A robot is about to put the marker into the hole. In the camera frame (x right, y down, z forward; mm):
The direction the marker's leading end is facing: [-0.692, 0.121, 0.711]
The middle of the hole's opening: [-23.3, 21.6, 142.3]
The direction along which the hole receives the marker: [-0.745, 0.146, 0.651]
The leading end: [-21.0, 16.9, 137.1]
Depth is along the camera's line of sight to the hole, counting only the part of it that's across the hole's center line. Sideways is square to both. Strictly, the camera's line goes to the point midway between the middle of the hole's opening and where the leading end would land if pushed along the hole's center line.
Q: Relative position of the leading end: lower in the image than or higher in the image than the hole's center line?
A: higher
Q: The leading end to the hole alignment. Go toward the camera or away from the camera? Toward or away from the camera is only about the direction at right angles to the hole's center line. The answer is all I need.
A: away
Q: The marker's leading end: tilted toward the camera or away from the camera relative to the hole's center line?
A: away
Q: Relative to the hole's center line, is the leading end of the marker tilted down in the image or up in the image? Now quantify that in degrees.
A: up, 2 degrees
